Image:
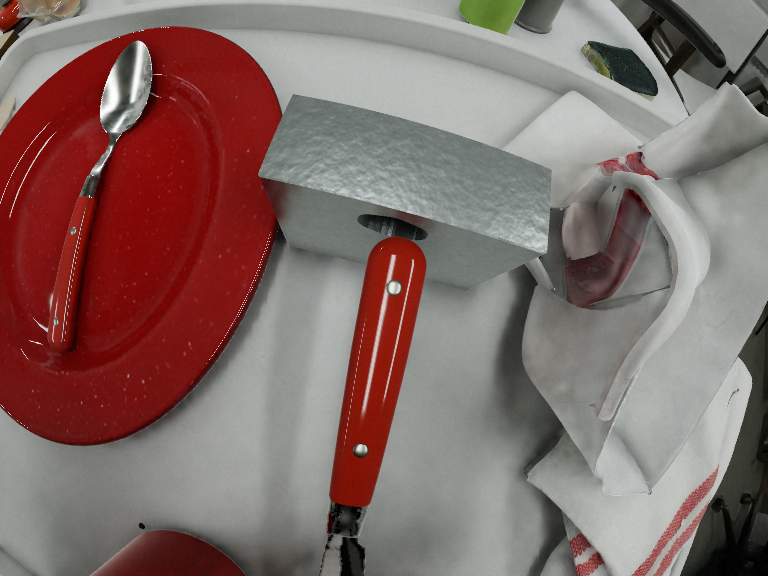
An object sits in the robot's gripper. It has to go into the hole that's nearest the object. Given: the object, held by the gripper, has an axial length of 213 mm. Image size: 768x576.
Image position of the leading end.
[402, 237]

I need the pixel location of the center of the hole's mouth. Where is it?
[392, 227]

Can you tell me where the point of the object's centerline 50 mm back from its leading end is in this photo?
[370, 394]

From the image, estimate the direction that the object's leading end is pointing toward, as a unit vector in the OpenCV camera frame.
[0.20, -0.97, 0.11]

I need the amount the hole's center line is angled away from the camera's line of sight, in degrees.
69°

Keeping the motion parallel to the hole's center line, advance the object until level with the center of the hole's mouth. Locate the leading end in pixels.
[404, 230]

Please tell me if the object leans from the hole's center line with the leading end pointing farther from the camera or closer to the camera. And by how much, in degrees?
closer, 5°

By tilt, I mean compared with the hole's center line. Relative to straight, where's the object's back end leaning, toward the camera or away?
It's leaning away from the camera.

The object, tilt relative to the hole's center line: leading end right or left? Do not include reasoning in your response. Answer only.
left

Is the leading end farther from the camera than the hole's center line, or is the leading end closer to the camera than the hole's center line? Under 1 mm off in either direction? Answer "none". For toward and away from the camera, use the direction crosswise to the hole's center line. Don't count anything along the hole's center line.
none
